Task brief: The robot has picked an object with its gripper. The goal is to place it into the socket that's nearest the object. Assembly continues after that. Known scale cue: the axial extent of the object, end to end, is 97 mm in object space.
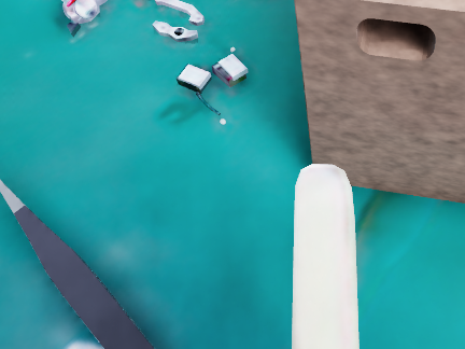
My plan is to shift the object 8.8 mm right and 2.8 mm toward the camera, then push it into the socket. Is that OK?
No. Tilt the object's tail end 11° left and 10° toward the camera, pivoting on its leading end. Then make that move, and push it straight in.
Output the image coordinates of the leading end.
(322, 166)
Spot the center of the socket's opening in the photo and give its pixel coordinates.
(395, 40)
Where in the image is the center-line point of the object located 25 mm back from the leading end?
(322, 314)
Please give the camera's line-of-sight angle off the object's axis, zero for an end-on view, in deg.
74°
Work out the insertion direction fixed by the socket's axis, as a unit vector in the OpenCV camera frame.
[0.19, -0.85, 0.50]
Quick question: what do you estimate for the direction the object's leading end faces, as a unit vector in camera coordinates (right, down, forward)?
[0.00, -0.94, 0.34]
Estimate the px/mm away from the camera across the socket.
3.3
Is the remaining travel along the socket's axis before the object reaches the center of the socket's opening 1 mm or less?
No
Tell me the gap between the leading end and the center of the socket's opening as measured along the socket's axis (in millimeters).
28.3 mm
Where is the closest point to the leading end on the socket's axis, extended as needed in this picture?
(374, 168)
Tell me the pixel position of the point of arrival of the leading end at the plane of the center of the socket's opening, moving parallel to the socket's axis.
(349, 41)
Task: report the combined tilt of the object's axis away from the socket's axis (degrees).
15°
